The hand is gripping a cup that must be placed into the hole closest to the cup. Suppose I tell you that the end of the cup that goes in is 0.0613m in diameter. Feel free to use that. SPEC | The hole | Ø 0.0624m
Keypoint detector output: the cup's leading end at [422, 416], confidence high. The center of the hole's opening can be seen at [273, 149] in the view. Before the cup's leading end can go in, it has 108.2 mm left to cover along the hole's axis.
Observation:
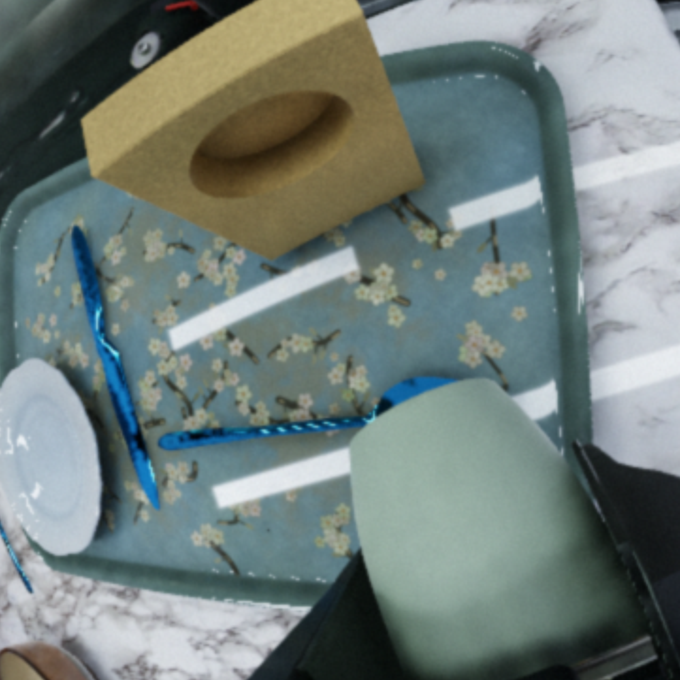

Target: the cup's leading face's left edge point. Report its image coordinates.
[349, 449]
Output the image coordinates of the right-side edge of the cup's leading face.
[496, 384]
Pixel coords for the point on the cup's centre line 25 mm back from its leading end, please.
[456, 491]
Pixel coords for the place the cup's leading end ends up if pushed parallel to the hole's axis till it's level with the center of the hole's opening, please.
[296, 127]
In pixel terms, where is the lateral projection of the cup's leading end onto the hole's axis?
[392, 430]
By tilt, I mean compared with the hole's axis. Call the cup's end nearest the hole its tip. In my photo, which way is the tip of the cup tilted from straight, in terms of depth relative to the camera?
Away from the camera
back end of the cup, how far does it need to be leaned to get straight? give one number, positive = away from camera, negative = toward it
+16°
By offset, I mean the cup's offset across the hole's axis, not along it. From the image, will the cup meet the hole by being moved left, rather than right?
Yes
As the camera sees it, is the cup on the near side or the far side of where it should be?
the near side
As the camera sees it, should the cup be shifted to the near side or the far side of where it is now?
the far side
